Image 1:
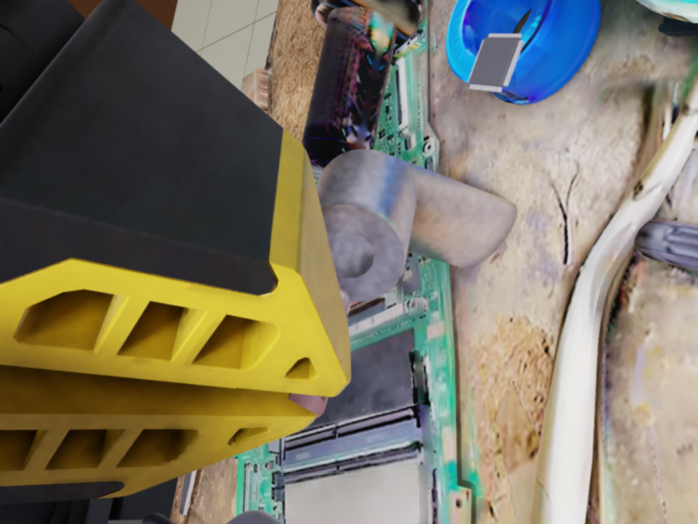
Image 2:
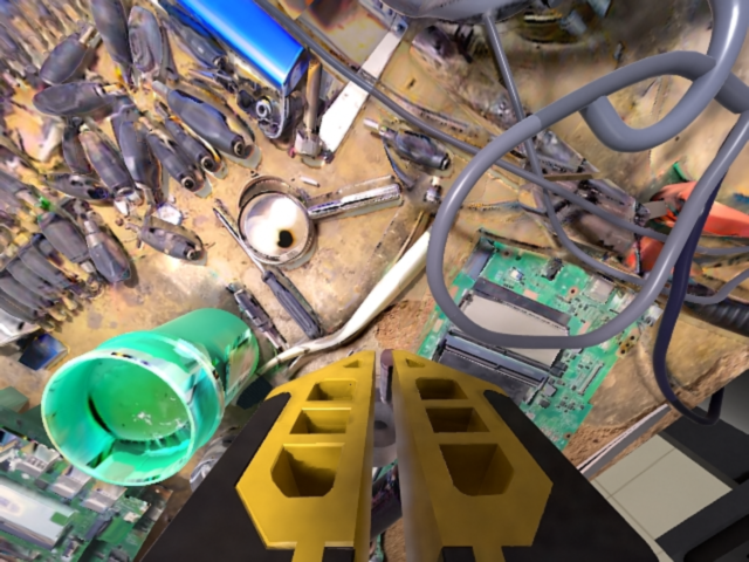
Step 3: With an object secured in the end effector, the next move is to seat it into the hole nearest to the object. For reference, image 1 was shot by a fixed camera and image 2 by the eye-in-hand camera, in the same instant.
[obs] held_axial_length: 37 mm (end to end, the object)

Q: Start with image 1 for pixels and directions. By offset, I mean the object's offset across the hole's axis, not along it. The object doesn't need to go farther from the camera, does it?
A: No, it doesn't.

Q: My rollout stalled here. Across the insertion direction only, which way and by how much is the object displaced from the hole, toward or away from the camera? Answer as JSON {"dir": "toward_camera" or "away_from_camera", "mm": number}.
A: {"dir": "away_from_camera", "mm": 4.2}

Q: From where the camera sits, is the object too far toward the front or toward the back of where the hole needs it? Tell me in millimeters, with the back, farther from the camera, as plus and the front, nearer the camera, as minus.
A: +4.2 mm
